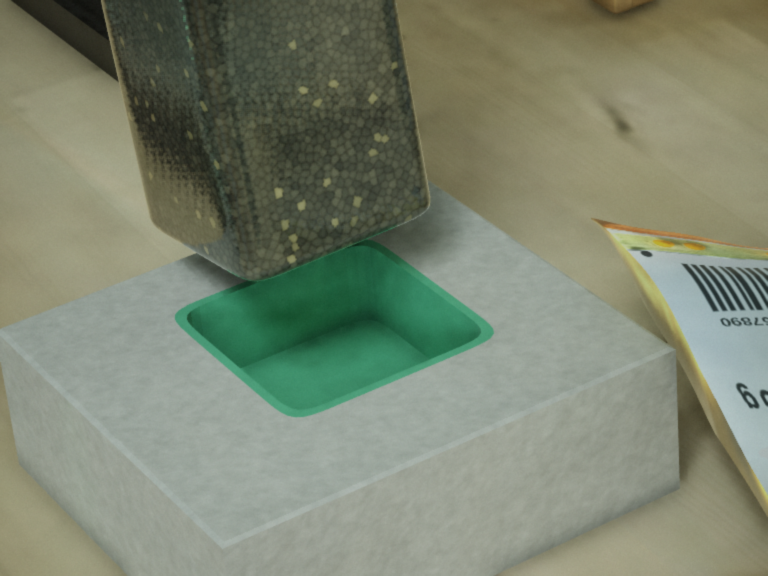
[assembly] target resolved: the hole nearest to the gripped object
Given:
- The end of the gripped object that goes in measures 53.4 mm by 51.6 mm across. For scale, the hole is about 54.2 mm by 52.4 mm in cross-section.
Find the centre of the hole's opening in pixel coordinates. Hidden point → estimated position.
[331, 323]
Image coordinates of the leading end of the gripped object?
[290, 220]
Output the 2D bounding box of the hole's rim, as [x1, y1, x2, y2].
[177, 240, 491, 415]
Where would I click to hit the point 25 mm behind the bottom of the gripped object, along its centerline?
[271, 122]
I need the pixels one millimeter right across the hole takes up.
4.3
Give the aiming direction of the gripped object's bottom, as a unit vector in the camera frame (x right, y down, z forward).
[0.17, 0.89, 0.43]
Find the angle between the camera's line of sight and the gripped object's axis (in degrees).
67
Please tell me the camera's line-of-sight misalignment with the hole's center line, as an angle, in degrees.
58
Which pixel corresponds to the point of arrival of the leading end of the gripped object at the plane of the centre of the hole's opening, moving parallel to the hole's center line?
[297, 281]
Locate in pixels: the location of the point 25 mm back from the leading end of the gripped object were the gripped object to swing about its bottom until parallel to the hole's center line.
[280, 126]
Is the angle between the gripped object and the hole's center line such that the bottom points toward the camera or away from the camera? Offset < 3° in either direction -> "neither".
Toward
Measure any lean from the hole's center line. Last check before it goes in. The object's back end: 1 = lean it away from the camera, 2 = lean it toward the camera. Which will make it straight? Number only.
2
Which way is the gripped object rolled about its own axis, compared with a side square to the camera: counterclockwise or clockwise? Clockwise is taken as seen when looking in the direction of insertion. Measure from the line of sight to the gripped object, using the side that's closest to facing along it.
Counterclockwise
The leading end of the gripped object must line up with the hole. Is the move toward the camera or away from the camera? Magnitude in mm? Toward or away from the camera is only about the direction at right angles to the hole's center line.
20.6 mm toward
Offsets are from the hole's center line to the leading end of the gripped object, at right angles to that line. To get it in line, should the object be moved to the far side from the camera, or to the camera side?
To the camera side, 20.6 mm.
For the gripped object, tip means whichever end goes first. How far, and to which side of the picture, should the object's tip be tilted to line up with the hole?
5° to the left
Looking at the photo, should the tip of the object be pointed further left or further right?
It should be pointed further left.
